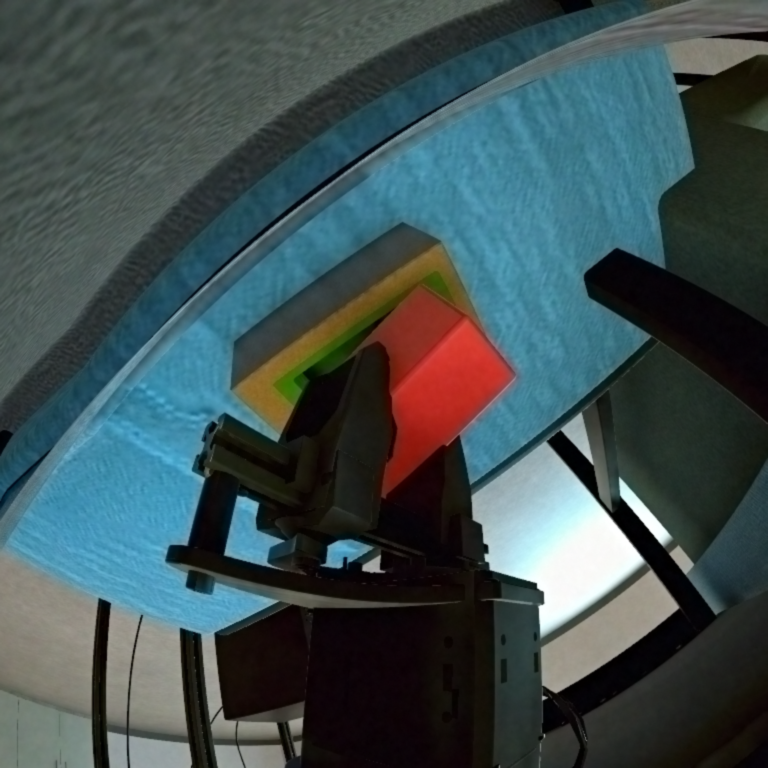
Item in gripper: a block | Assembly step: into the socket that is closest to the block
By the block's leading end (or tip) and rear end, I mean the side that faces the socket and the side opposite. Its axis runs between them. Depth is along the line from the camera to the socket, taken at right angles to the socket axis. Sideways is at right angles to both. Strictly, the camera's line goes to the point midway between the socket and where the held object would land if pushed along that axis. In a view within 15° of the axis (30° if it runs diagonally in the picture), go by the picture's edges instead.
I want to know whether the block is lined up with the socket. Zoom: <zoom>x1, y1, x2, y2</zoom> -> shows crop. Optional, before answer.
<zoom>200, 220, 500, 520</zoom>
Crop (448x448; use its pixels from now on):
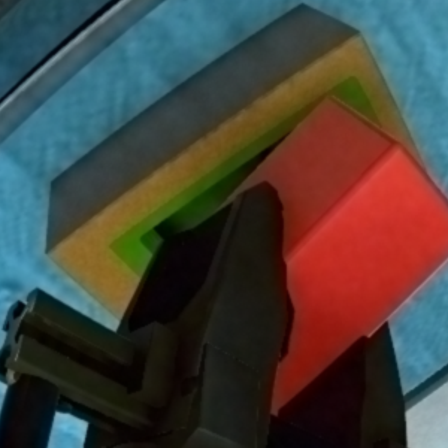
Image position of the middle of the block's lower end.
(275, 230)
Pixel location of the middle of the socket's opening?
(265, 210)
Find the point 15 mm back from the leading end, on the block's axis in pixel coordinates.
(298, 265)
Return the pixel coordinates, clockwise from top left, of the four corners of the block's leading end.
(328, 91), (403, 173), (230, 345), (139, 291)
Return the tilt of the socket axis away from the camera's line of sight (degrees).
34.4
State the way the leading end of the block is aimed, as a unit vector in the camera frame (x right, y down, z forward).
[-0.32, -0.50, 0.81]
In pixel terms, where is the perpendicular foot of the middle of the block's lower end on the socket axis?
(289, 250)
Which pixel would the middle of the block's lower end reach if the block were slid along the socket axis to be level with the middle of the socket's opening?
(252, 191)
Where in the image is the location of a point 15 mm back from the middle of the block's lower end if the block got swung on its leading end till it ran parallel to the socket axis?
(296, 268)
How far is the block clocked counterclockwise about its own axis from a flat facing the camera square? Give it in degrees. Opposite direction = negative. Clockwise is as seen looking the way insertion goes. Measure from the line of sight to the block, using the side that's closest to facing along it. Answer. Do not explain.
14.4
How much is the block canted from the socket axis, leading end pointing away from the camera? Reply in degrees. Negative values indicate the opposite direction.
1.7
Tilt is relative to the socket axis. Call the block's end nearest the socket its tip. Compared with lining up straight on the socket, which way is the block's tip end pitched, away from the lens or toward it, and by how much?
Away from the lens, 1.7°
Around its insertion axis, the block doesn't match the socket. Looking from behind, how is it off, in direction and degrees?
Counter-clockwise by 12.1°
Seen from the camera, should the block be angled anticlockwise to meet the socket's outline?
No
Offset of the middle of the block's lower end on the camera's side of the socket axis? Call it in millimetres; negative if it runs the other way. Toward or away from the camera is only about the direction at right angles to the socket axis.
7
